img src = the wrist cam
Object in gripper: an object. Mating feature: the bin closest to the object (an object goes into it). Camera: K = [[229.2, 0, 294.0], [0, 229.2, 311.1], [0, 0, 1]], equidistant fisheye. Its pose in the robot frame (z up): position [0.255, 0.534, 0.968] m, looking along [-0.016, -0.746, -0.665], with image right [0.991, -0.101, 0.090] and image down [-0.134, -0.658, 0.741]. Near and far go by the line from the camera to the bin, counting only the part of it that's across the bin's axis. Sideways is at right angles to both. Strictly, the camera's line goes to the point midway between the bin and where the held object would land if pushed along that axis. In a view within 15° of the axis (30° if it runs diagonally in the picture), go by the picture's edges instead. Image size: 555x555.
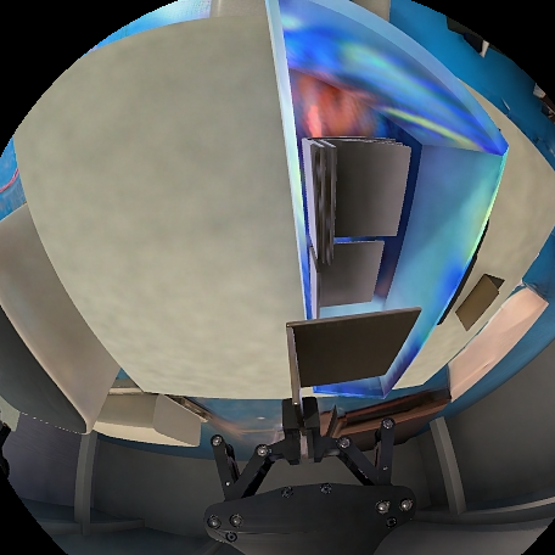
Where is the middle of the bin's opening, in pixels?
(388, 315)
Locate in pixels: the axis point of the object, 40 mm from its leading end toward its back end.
(363, 416)
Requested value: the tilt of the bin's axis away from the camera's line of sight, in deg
56 degrees
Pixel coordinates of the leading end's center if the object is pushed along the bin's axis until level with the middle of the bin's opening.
(340, 321)
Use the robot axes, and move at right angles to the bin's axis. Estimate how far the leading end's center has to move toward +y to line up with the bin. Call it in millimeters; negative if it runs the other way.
-2
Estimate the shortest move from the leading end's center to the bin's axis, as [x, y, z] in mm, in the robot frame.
[36.7, -1.9, 0.0]
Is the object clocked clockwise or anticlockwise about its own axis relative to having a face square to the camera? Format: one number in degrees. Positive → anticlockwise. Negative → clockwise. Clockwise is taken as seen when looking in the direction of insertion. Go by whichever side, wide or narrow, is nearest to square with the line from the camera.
-14
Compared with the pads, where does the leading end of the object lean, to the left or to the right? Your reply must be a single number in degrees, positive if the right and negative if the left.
0
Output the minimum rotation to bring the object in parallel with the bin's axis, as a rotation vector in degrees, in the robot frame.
[-2, 0, 0]
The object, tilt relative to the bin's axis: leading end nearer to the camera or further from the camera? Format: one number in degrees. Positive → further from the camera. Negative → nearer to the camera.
-1
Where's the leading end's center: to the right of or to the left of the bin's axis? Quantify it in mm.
Left, 34 mm
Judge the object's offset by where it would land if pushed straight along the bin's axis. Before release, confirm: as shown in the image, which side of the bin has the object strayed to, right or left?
Left
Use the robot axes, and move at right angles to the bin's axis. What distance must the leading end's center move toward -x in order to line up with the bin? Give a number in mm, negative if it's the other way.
-37
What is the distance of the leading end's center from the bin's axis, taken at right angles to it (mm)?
37 mm
